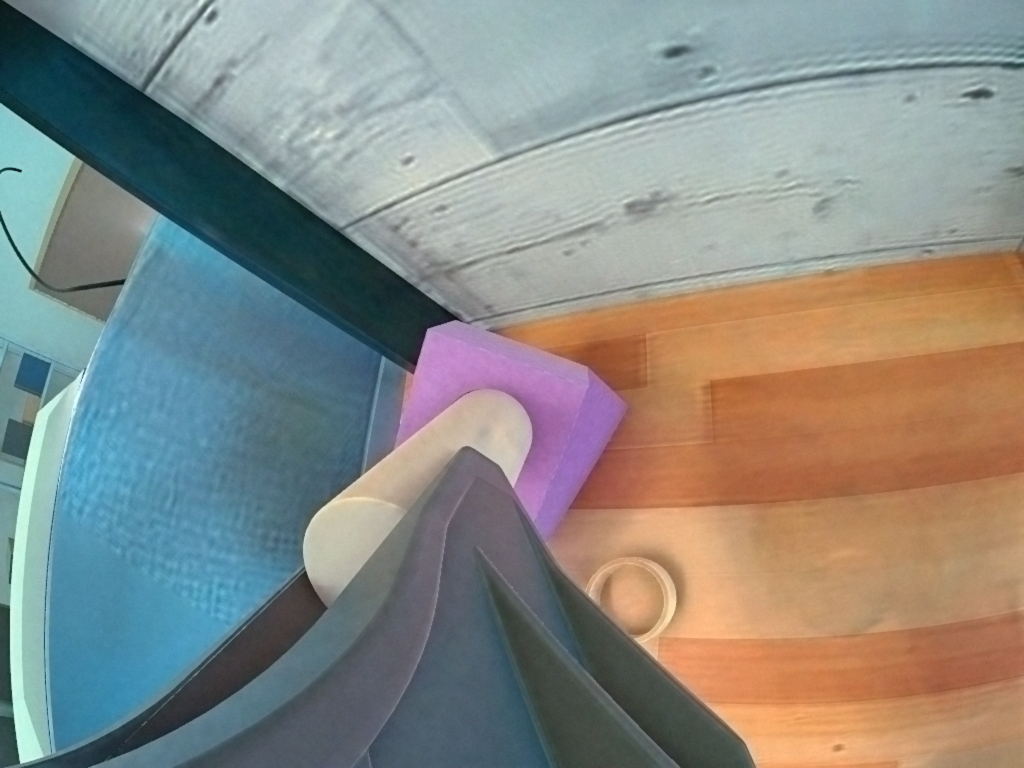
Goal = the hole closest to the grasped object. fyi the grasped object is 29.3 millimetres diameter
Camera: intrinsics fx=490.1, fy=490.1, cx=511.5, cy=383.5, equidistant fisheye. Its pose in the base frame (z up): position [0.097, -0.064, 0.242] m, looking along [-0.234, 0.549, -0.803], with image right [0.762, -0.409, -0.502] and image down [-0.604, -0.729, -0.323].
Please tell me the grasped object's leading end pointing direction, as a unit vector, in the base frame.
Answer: [0.00, 0.60, -0.80]
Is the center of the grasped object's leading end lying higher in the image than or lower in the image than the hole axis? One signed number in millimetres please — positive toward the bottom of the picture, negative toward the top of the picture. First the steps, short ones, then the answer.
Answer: Leading end at (488, 431), hole at (486, 432)
Gap along the axis ≈ 2.0 mm
Pushed straight in, it lands at (489, 430)
Its miss has a component of 3.0 px toward the top of the picture
Scale that way ≈ 2.83 px/mm
Offset = 3.0 / 2.83 = 1.1 mm
Answer: -1.1
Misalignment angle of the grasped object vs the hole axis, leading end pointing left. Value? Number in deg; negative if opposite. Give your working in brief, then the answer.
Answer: Leading end at (488, 431)
10 mm back along its center line: (482, 440)
If it were straight, that would be at (483, 441)
The difference has a component of 0.7 px left
At about 3.14 px/mm, that's 0.7 / 3.14 = 0.2 mm
Its back end leans asin(0.2 / 10) = 1° that way, so its leading end points right
Answer: -1
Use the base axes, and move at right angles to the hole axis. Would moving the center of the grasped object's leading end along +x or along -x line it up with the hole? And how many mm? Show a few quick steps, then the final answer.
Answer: Move right ≈ -1.3 mm, along [0.77, -0.50, -0.40]
Move toward the bottom of the picture ≈ 1.1 mm, along [-0.64, -0.60, -0.48]
x: -1.3 × 0.77 + 1.1 × -0.64 = -1.7 mm
Answer: -x, 1.7 mm
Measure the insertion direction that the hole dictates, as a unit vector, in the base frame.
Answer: [0.00, 0.62, -0.78]
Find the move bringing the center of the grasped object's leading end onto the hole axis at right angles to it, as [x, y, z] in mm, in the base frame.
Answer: [-1.7, 0.0, 0.0]
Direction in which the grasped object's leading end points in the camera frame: [0.16, -0.18, 0.97]
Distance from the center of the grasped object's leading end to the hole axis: 1.7 mm
